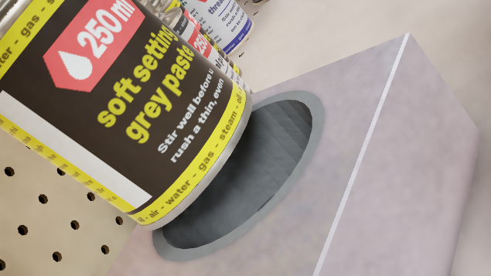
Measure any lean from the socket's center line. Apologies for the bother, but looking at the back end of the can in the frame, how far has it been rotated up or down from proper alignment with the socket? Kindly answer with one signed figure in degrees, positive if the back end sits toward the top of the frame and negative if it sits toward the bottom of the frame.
-7°
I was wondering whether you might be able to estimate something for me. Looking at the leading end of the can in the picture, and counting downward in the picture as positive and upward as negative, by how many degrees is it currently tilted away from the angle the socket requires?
-7°
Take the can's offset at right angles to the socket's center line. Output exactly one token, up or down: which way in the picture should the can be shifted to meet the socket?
up
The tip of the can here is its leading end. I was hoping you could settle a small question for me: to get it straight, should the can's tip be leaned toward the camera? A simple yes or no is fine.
No
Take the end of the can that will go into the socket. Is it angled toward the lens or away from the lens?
Toward the lens
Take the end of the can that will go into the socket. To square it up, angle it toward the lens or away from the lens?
Away from the lens
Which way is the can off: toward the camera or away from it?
Away from the camera, 12.0 mm.
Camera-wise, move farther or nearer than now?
Nearer
